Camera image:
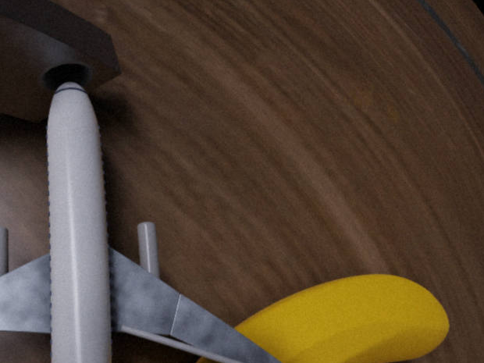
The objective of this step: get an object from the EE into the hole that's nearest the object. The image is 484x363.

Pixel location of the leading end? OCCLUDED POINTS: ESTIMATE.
x=69, y=84
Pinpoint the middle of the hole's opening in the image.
x=67, y=78
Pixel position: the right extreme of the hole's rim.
x=92, y=74
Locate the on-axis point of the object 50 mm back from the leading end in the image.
x=79, y=225
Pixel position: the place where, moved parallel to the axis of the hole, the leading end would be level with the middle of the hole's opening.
x=68, y=78
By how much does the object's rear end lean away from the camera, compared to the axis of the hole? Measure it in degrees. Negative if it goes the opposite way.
-6
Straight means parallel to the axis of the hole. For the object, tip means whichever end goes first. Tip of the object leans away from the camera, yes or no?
Yes
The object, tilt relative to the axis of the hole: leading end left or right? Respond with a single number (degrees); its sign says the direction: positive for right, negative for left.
+5
